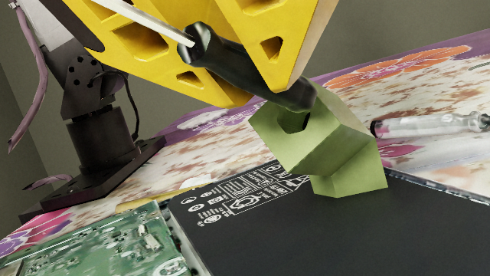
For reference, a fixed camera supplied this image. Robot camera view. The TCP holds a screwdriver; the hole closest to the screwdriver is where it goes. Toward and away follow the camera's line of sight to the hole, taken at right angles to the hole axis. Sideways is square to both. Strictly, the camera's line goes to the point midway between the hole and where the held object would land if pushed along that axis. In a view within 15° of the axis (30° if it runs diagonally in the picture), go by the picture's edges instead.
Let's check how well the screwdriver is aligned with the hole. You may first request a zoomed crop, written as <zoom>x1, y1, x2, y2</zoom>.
<zoom>230, 20, 430, 220</zoom>
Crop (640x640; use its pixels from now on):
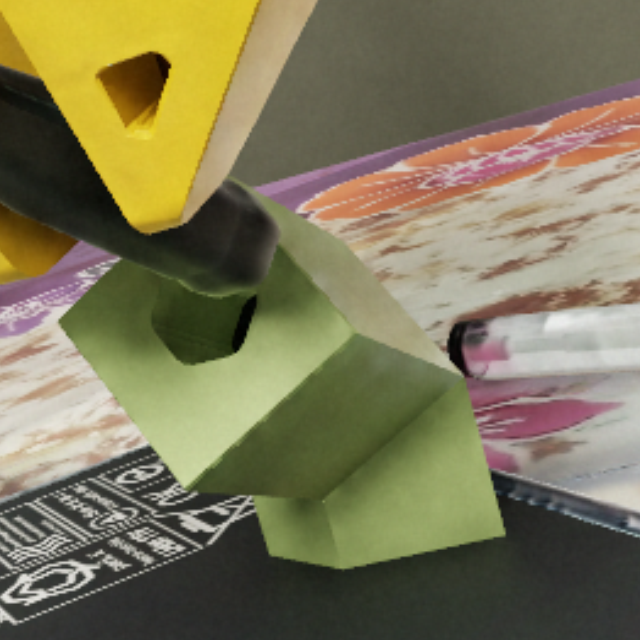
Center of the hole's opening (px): x=202, y=309
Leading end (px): x=240, y=250
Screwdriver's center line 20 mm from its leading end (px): x=128, y=193
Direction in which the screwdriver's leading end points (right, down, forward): [0.56, 0.16, 0.81]
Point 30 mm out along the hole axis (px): x=64, y=261
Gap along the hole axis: 10 mm
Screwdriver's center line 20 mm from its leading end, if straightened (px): x=151, y=209
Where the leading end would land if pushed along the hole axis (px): x=275, y=266
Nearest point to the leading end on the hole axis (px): x=164, y=295

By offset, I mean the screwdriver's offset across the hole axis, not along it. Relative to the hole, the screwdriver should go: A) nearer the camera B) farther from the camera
B

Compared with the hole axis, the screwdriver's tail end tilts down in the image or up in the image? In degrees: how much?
1 degree up

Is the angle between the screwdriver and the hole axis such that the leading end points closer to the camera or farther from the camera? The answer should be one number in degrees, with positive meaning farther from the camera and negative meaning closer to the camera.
-7

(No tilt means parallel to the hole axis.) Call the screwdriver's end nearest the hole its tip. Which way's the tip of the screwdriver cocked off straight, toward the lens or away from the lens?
Toward
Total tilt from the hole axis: 7 degrees
